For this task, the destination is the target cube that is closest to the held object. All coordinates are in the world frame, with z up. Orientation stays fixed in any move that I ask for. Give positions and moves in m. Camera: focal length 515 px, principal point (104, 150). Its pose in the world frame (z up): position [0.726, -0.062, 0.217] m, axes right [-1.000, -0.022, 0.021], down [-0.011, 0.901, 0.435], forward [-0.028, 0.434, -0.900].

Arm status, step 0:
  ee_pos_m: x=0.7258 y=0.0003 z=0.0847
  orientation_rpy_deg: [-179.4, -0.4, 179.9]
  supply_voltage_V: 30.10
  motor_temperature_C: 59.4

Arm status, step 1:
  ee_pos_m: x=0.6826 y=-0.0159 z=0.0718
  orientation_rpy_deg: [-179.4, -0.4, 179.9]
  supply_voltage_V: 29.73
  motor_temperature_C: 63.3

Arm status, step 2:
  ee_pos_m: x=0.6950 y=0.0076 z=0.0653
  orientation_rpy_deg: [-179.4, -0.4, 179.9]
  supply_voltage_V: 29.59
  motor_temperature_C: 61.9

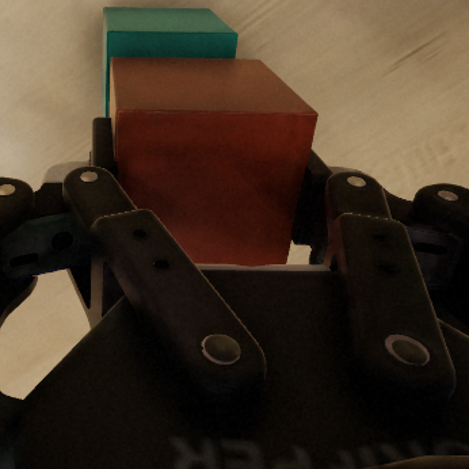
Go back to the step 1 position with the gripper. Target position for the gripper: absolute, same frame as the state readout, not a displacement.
x=0.6826 y=-0.0159 z=0.0718

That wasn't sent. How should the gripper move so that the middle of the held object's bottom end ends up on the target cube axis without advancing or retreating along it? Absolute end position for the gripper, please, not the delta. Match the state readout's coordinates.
x=0.6987 y=-0.0021 z=0.0653
